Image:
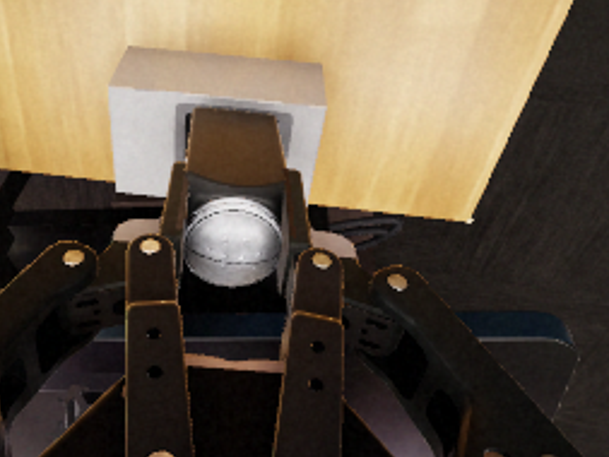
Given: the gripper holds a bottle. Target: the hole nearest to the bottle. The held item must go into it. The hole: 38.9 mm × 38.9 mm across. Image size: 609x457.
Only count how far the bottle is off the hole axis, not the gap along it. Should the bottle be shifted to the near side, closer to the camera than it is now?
No
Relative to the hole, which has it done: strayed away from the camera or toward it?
toward
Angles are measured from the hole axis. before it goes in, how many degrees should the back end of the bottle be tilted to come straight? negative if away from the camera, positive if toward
-8°
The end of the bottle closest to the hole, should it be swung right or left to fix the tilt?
It should be swung right.
